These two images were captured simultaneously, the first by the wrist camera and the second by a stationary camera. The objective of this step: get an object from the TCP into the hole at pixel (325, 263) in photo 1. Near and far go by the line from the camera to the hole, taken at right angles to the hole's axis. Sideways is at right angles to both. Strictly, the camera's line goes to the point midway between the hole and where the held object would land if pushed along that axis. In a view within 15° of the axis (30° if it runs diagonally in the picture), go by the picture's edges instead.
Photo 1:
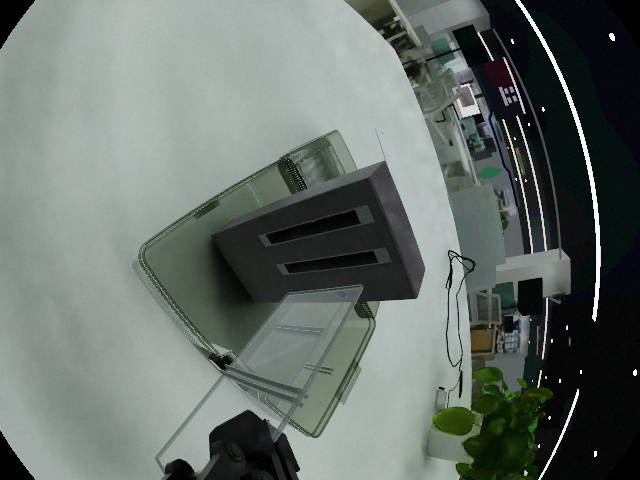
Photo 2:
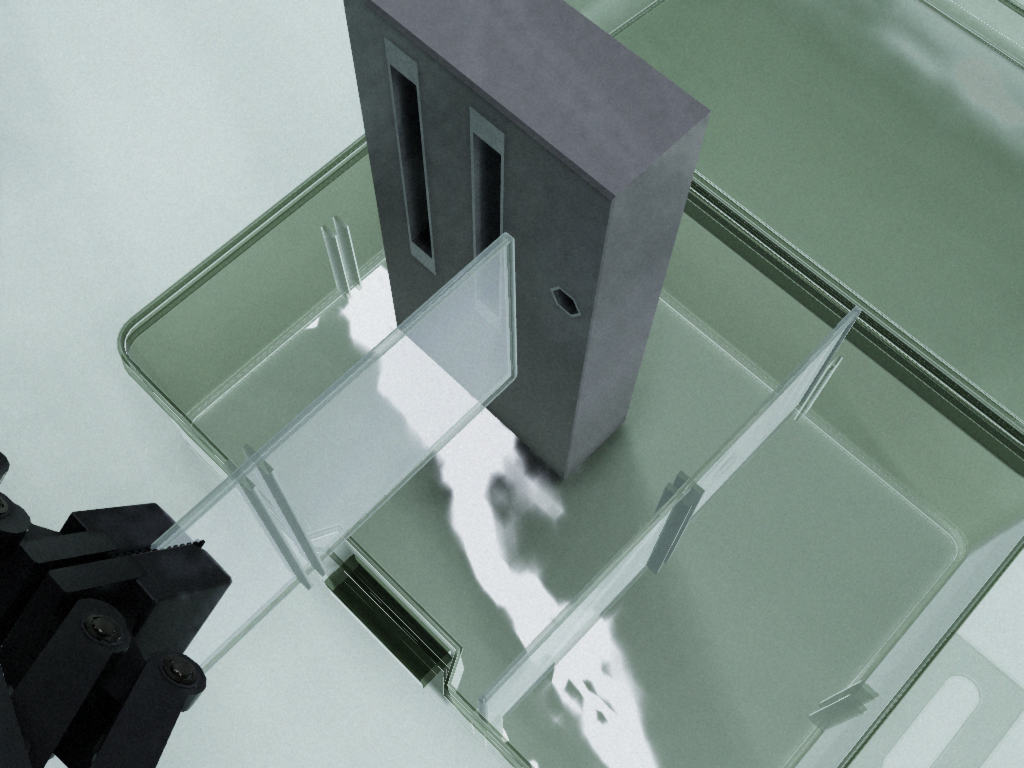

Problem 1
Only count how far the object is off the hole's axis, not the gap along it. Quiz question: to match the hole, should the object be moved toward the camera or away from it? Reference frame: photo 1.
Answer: Toward it

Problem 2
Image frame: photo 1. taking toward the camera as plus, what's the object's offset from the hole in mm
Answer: -11.6 mm

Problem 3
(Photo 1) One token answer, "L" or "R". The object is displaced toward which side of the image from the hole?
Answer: R

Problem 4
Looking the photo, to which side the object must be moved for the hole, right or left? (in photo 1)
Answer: Left

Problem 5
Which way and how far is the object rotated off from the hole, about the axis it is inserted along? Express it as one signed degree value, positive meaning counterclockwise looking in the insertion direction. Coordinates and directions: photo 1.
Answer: +3°
